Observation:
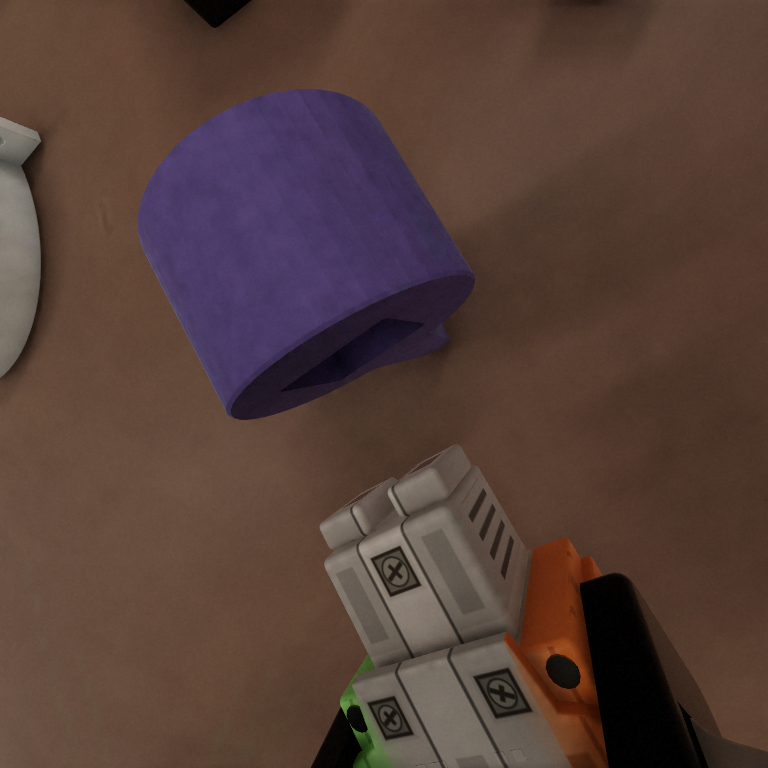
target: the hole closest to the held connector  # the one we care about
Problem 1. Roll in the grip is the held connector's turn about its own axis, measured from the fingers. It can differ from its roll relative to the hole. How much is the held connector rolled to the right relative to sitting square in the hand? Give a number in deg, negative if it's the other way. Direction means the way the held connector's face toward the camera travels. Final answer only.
0
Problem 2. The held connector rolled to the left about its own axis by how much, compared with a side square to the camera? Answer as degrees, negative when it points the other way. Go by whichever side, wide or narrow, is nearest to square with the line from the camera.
+29
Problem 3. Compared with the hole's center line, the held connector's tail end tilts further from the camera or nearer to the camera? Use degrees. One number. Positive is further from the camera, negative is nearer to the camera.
-1
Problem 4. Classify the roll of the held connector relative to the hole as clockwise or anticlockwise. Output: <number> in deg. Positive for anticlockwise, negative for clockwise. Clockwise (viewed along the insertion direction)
+1
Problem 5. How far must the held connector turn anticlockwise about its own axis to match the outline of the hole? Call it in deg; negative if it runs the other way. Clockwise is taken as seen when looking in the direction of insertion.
-1
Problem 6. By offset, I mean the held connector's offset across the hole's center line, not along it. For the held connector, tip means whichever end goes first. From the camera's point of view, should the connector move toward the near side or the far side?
Toward the far side.
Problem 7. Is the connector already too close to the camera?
Yes
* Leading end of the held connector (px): (390, 481)
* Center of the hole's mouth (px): (358, 355)
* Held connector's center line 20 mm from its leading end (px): (452, 595)
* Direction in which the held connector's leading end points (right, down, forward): [-0.49, -0.86, 0.13]
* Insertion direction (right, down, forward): [-0.49, -0.87, 0.11]
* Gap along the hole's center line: 0.0224 m
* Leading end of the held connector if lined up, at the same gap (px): (417, 461)
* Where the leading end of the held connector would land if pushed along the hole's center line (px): (325, 364)
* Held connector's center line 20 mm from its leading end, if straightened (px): (452, 594)
